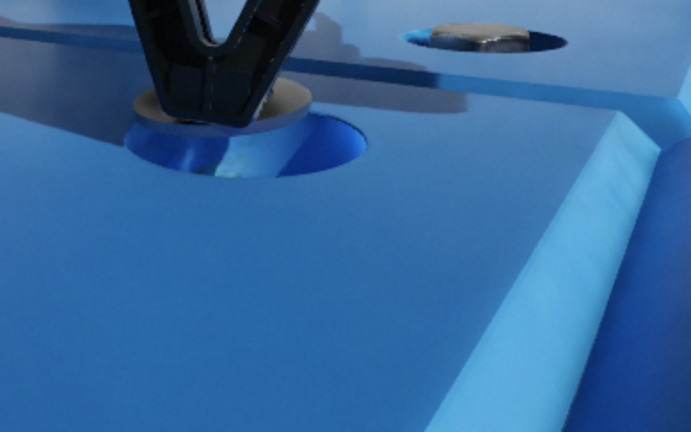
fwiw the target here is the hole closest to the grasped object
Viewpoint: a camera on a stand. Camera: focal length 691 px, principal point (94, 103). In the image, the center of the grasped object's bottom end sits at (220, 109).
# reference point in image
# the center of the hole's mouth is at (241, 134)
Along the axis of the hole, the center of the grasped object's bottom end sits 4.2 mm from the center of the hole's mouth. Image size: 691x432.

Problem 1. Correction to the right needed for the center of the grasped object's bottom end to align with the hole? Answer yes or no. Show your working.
Bottom at (220, 109), hole at (241, 134)
Gap along the axis ≈ 4.2 mm
Pushed straight in, it lands at (220, 132)
Its miss has a component of 21.4 px to the left
Scale that way ≈ 5.89 px/mm
Offset = 21.4 / 5.89 = 3.6 mm
Answer: yes
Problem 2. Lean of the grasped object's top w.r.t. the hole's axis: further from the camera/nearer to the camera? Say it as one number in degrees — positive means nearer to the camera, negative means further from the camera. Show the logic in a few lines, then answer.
If it were straight, the grasped object would be seen about 74° from end-on
It's seen about 73° from end-on
Its top leans 74 - 73 = 1° nearer to the camera, so its bottom points further from the camera
Answer: 1
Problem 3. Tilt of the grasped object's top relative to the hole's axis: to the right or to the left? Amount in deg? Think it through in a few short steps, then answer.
Bottom at (220, 109)
10 mm back along its center line: (217, 53)
If it were straight, that would be at (220, 52)
The difference has a component of 3.3 px to the left
At about 6.02 px/mm, that's 3.3 / 6.02 = 0.5 mm
Its top leans asin(0.5 / 10) = 3° that way, so its bottom points to the right
Answer: 3° left
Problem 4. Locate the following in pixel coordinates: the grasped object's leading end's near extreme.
(218, 138)
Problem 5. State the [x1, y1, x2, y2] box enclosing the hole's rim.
[124, 103, 366, 177]
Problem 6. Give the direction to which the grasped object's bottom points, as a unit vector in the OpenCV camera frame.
[0.11, 0.96, 0.26]
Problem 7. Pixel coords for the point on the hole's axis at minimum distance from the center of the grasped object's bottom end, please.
(242, 111)
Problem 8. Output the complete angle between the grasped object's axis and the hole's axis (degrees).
3
